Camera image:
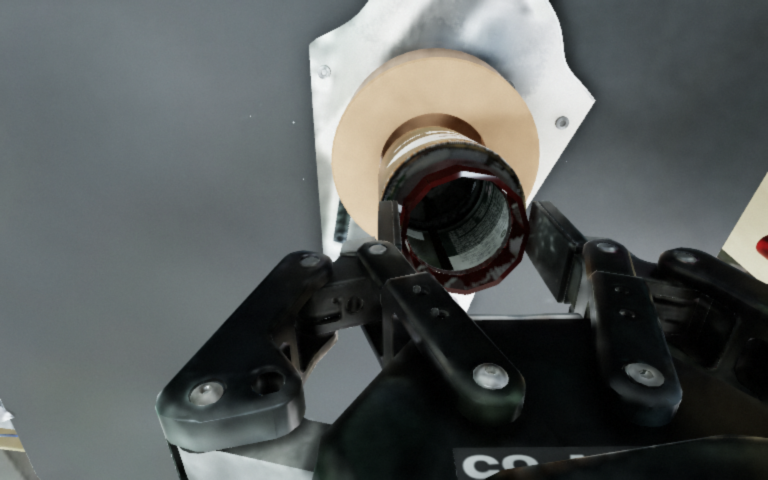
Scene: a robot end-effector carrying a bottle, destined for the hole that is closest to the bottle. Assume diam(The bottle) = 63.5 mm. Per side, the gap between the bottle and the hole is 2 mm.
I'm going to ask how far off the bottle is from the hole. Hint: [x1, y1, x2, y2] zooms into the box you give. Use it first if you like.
[250, 20, 610, 380]
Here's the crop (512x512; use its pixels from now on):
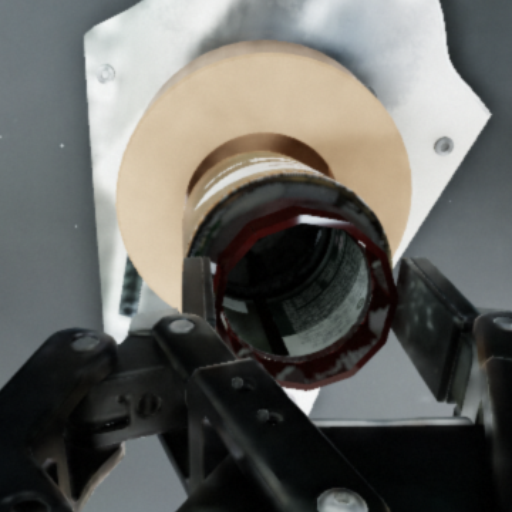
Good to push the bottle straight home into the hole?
No. Tilt the bottle's rear end 6° to the left and 10° away from the viewer, pivoting on its leading end. Shift the bottle 3 mm to the right and 4 mm toward the viewer. Then push it straight in.
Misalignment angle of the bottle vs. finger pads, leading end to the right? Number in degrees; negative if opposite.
-1
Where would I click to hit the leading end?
[255, 225]
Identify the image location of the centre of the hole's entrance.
[261, 210]
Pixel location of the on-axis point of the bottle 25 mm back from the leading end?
[262, 237]
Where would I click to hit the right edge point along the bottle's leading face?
[324, 215]
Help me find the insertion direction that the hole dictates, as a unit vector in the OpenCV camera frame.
[0.06, -0.50, 0.86]
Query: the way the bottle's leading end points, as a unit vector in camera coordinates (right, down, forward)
[-0.02, -0.32, 0.95]
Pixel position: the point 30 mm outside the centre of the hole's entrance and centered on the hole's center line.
[264, 237]
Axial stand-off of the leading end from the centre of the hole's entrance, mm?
6 mm
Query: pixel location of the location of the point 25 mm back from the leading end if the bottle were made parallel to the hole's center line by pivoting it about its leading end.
[257, 249]
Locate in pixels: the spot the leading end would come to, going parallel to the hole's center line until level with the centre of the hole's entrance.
[254, 220]
